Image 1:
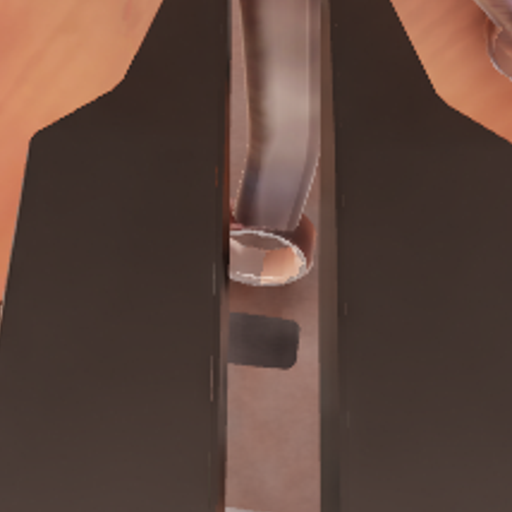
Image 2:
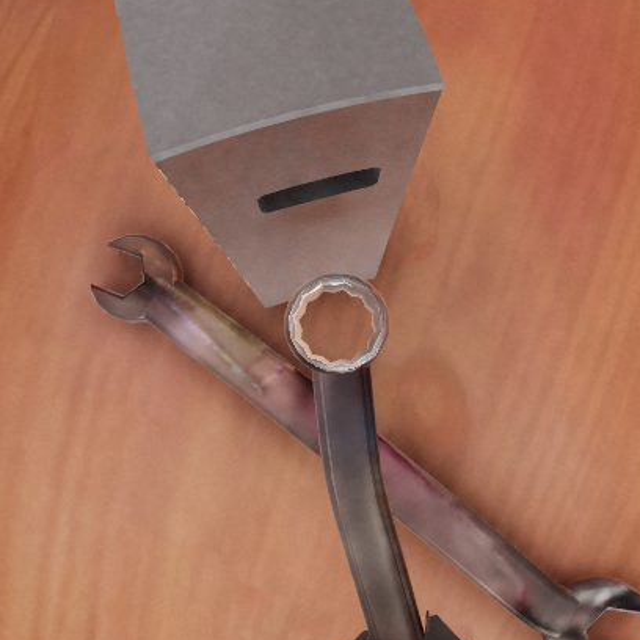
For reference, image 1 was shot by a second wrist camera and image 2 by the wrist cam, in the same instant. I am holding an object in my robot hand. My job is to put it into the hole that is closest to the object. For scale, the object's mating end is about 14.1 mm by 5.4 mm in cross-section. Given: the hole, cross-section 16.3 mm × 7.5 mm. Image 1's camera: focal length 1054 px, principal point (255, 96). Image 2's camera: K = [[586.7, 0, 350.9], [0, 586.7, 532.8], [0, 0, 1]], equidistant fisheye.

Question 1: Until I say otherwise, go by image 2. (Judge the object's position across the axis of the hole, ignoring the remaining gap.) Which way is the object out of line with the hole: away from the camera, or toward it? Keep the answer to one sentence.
It is out of line away from the camera.
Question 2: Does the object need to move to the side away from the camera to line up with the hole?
No
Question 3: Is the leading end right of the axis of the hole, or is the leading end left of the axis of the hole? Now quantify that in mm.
left, 2.8 mm
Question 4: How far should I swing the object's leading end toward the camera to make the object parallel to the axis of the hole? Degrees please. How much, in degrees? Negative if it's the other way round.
0
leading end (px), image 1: (259, 271)
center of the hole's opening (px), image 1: (239, 338)
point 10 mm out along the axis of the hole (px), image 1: (235, 304)
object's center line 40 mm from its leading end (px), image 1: (248, 75)
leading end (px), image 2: (323, 276)
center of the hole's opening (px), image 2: (319, 189)
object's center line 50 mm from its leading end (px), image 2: (415, 614)
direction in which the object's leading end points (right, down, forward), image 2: [-0.27, -0.94, -0.23]
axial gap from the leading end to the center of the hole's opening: 10.9 mm
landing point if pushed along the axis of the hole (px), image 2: (302, 205)
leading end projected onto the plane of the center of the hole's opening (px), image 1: (262, 309)
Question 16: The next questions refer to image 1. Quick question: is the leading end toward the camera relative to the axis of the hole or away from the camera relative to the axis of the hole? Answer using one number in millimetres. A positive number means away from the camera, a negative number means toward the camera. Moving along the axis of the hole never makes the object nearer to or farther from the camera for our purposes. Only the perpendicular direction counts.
3.9
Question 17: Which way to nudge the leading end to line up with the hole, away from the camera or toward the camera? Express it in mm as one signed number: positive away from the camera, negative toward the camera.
-3.9
